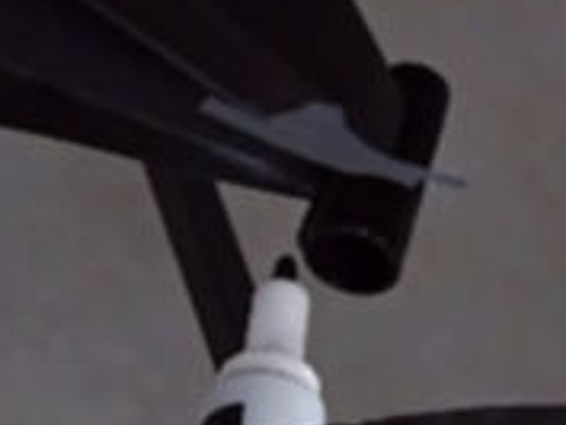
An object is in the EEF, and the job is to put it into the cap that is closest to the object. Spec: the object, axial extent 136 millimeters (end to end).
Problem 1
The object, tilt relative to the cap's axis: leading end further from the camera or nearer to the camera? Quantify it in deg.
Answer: further, 8°
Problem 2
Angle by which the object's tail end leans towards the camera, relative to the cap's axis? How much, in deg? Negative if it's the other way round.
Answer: 8
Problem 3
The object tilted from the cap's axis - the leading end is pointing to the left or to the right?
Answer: left
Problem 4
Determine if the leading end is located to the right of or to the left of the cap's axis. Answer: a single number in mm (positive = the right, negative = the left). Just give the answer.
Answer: -8
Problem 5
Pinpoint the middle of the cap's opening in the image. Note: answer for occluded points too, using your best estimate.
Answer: (350, 262)
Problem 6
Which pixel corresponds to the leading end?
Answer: (287, 257)
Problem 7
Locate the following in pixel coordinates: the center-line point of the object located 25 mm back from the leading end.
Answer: (266, 397)
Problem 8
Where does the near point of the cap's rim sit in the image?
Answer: (360, 237)
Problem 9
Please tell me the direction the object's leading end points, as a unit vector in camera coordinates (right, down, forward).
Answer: [0.12, -0.70, 0.71]
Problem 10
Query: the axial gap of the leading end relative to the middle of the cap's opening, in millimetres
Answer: 3 mm
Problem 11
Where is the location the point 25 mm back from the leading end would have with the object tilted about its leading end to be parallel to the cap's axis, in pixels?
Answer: (229, 401)
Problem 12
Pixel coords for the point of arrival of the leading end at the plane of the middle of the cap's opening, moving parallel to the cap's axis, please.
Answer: (293, 243)
